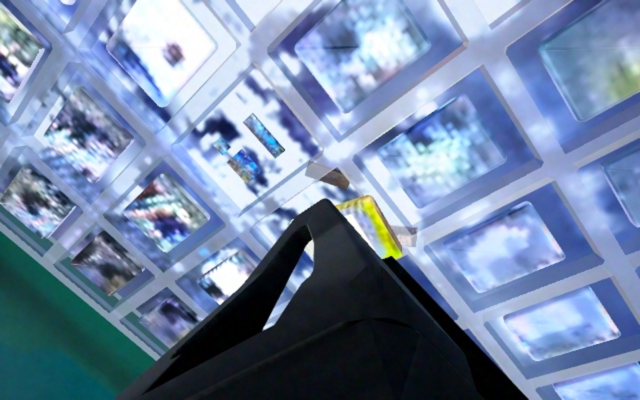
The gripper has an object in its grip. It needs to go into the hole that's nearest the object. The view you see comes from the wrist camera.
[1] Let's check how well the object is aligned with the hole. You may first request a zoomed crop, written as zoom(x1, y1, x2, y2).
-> zoom(240, 90, 550, 400)
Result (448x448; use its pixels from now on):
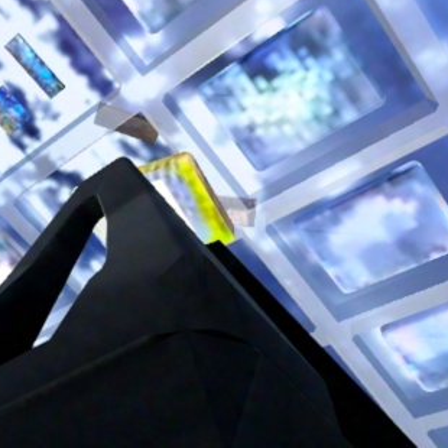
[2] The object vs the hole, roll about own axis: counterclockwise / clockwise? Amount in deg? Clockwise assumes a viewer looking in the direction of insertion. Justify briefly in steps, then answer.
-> Across its leading end, its midline runs from [98, 221] to [214, 189]
Matched to the hole, that would run from [106, 229] to [207, 180]
So it's rolled about 11° clockwise
Final answer: clockwise, 11°
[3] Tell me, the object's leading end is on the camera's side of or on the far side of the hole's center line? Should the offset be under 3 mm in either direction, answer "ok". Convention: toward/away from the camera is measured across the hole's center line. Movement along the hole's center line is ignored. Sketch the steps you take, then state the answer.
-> Leading end at [153, 206], hole at [115, 210]
Gap along the axis ≈ 5.3 mm
Pushed straight in, it lands at [155, 195]
Its miss has a component of 26.6 px towards the camera
Scale that way ≈ 3.21 px/mm
Offset = 26.6 / 3.21 = 8.3 mm
Final answer: camera's side
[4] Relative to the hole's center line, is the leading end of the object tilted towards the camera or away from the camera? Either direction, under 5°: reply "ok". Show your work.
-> Leading end at [153, 206]
10 mm back along its center line: [147, 236]
If it were straight, that would be at [147, 230]
The difference has a component of 6.9 px away from the camera
At about 3.53 px/mm, that's 6.9 / 3.53 = 2.0 mm
Its back end leans asin(2.0 / 10) = 12° that way, so its leading end points towards the camera
Final answer: towards
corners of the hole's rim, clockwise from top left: [10, 202], [140, 110], [229, 220], [95, 291]
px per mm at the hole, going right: 3.8
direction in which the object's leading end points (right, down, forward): [0.20, -0.62, 0.76]
